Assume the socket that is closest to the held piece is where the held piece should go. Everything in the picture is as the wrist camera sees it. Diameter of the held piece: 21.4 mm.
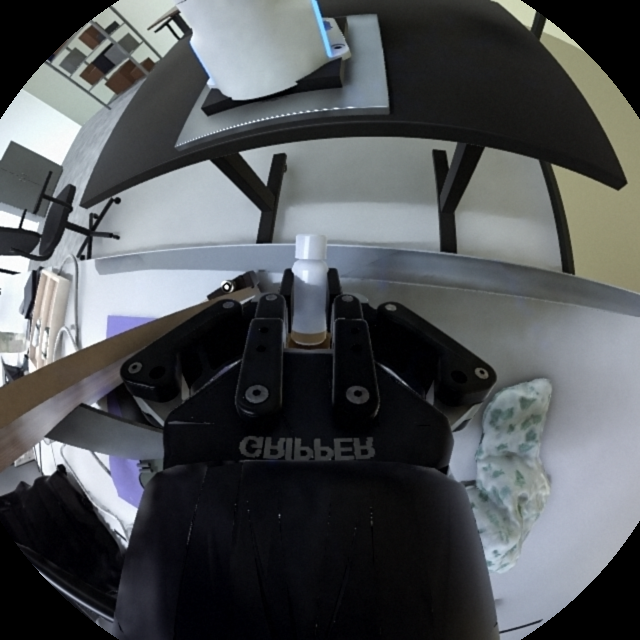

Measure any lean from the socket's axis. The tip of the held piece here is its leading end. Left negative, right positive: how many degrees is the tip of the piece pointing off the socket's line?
-7°
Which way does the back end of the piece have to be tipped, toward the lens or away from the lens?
Toward the lens
